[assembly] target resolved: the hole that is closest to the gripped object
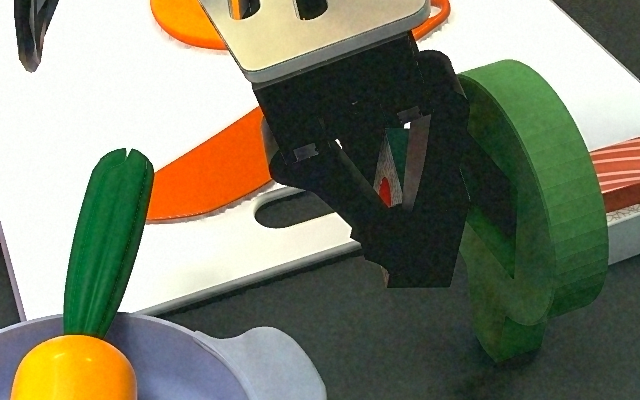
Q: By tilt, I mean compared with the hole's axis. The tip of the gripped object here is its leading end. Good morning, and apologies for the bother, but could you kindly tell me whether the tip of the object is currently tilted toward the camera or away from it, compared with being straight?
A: Toward

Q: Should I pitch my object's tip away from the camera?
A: Yes.

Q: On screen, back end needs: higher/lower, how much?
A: Lower, 18°

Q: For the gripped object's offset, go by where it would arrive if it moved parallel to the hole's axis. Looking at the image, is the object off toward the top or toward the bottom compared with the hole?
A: It's off toward the top of the image.

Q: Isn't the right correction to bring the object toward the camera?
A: Yes
